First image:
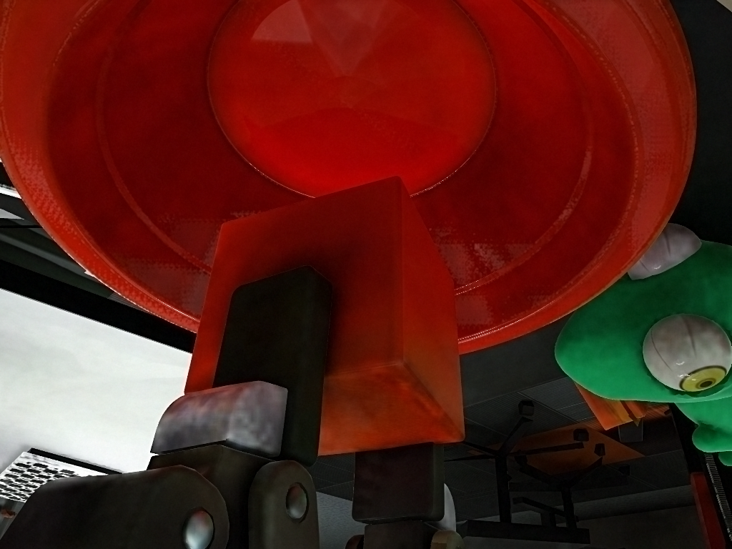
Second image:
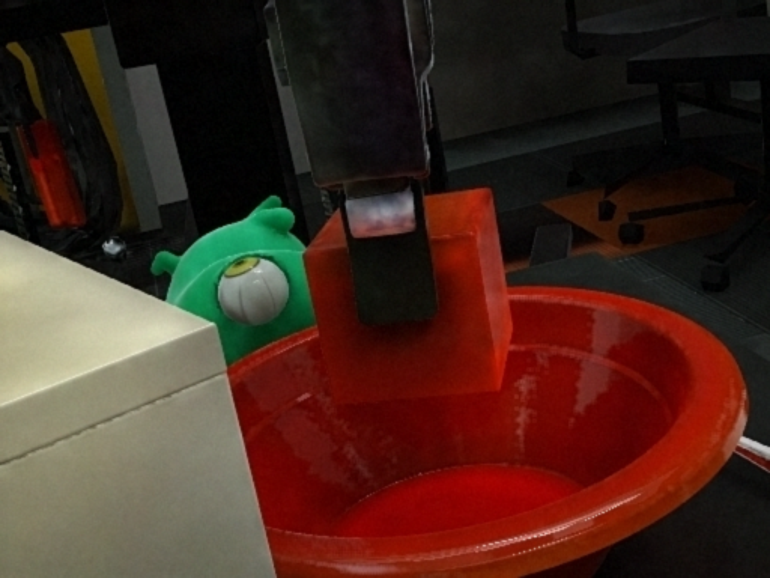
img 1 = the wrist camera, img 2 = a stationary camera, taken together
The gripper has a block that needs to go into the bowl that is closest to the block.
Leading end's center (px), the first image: (344, 252)
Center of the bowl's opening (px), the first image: (342, 224)
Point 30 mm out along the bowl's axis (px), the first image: (334, 319)
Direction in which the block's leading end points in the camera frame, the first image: [0.03, -0.82, 0.57]
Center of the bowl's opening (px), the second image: (432, 395)
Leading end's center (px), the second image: (427, 367)
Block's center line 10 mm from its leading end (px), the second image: (421, 335)
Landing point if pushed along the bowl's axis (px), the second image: (432, 392)
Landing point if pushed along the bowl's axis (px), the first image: (346, 228)
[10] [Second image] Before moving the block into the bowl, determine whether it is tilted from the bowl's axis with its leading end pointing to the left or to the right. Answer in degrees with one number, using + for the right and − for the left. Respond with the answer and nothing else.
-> 0.3
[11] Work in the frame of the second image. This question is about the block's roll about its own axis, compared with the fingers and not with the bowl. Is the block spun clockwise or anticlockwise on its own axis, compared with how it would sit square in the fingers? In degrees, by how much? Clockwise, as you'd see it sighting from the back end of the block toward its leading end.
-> 8.3° clockwise
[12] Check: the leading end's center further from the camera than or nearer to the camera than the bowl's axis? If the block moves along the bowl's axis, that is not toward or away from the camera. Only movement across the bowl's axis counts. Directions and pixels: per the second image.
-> Further
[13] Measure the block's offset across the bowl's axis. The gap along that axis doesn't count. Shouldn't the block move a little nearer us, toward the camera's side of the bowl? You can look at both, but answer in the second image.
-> Yes
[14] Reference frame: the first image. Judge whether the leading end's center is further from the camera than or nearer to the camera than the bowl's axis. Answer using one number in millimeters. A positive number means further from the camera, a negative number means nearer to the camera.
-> 2
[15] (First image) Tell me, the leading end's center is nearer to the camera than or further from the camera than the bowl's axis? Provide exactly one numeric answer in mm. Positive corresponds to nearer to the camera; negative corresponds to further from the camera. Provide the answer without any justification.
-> -2
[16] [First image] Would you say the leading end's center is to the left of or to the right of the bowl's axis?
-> Right
